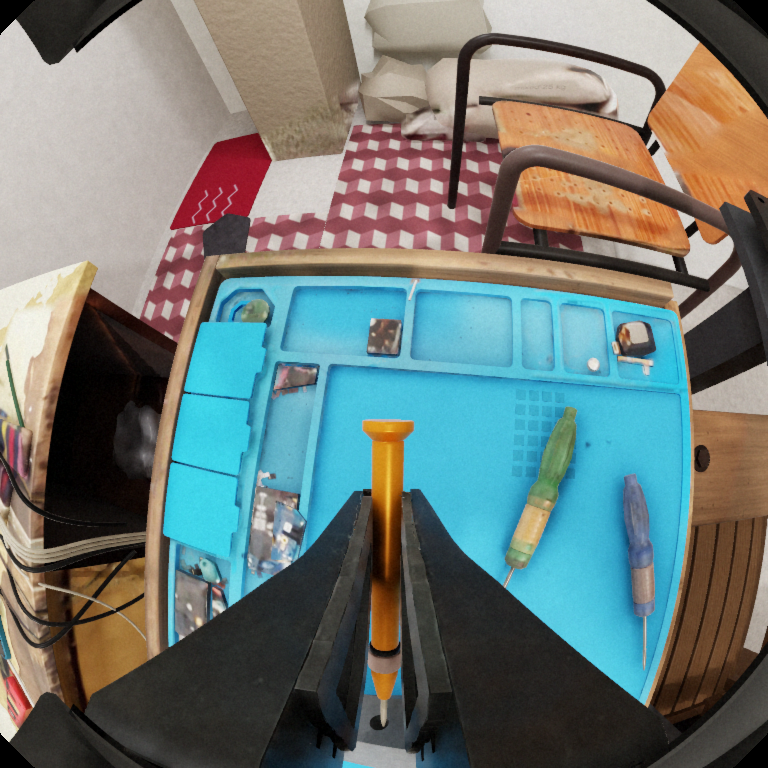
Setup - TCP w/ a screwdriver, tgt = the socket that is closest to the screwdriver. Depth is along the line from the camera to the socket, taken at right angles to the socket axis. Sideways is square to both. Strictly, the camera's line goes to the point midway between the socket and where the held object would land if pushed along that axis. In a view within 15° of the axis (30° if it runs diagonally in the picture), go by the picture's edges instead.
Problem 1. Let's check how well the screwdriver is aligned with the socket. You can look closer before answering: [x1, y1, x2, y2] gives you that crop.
[330, 640, 450, 760]
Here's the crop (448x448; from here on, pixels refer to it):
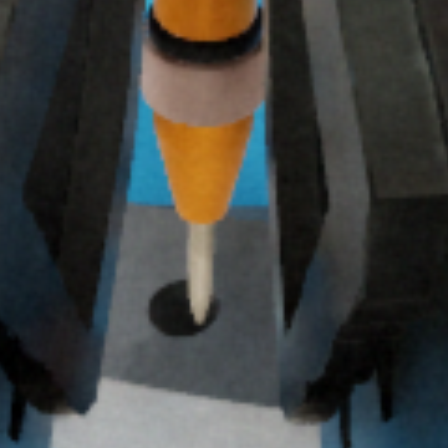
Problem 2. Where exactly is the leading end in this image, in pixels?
(199, 320)
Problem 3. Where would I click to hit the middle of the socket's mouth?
(183, 308)
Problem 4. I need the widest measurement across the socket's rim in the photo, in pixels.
71
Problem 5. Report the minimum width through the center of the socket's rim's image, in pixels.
56
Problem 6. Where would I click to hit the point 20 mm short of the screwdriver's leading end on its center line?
(202, 195)
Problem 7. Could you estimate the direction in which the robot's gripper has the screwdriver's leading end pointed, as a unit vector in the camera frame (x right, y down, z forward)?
[-0.01, 1.00, -0.05]
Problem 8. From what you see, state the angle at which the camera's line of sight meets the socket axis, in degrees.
27
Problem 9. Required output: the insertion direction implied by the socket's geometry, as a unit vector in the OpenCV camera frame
[0.22, 0.96, 0.20]
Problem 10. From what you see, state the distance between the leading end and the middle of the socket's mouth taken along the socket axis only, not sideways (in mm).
6.8
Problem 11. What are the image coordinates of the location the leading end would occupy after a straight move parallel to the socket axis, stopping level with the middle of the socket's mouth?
(215, 343)
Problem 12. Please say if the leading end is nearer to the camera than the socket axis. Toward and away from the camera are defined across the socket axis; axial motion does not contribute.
Yes
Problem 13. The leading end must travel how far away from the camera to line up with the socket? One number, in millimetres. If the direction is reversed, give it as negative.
+5.7
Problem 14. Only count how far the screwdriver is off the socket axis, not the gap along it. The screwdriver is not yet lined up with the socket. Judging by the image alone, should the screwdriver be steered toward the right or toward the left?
Toward the left
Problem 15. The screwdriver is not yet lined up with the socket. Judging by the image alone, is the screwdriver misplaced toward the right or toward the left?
Toward the right
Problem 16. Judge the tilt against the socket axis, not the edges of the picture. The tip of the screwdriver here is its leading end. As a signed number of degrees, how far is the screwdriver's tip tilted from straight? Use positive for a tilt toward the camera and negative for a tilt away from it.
+7°
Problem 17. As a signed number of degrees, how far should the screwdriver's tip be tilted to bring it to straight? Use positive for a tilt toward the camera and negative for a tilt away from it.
-7°
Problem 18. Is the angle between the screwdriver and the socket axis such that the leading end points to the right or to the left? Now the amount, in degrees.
18 deg left
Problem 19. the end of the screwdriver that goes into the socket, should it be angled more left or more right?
right
